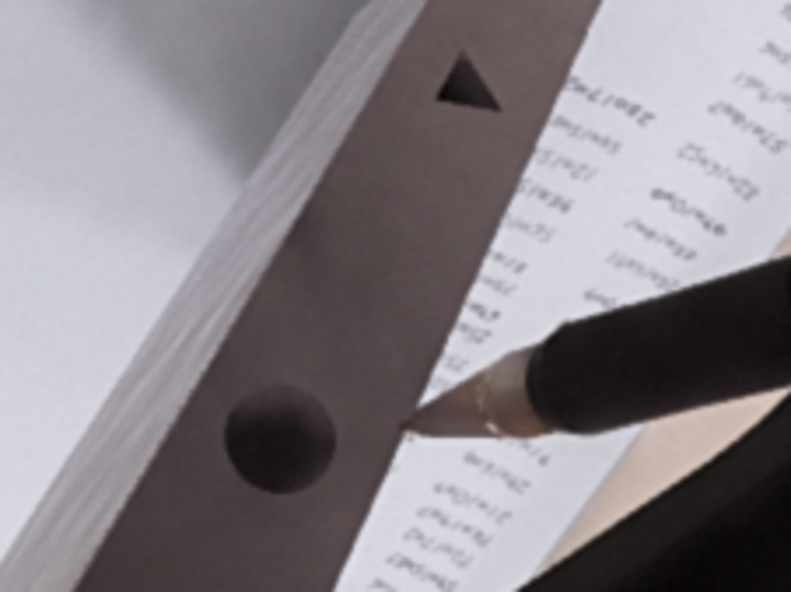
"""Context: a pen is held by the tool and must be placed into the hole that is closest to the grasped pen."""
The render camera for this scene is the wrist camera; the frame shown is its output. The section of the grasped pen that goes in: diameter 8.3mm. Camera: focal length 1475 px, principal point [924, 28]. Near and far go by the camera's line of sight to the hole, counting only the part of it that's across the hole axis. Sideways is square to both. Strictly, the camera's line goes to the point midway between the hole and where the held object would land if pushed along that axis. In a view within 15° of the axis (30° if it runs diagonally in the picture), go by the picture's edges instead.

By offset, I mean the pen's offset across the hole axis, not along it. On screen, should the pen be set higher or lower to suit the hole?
higher
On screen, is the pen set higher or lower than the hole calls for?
lower
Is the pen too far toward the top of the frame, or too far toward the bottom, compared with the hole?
Too far toward the bottom
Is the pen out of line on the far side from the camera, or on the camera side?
On the far side from the camera, 4.7 mm.
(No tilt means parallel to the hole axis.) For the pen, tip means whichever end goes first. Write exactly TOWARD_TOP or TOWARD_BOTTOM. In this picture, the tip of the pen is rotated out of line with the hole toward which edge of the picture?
TOWARD_TOP
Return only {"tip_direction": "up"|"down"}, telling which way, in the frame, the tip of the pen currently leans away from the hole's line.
{"tip_direction": "up"}
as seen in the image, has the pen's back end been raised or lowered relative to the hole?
it's been lowered.
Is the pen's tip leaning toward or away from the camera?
It's leaning toward the camera.
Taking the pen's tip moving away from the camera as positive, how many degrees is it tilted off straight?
-3°
